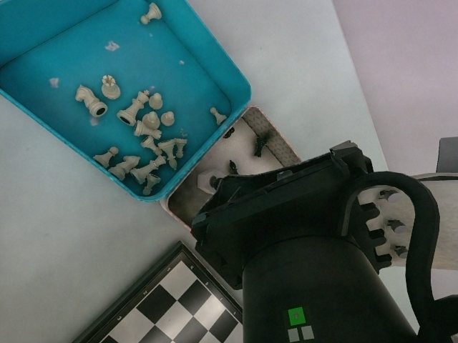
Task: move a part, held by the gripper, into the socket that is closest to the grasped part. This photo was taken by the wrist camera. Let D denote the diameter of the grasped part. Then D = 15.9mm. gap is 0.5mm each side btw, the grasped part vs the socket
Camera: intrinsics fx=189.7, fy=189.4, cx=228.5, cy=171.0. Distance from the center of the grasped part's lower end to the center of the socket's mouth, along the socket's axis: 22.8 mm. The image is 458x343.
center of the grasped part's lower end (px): (219, 184)
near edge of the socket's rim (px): (209, 181)
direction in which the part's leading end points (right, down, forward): [-0.50, 0.04, 0.86]
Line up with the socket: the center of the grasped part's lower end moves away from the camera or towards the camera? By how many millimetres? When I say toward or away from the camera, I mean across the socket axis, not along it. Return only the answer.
away, 4.6 mm
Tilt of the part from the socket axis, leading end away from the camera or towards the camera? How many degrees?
Can't tell exactly from this view: somewhere between 34° towards and 13° away. I'd look again from closer, or from another side.
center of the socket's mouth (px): (215, 181)
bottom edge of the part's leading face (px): (219, 191)
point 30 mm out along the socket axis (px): (226, 182)
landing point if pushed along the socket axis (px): (212, 184)
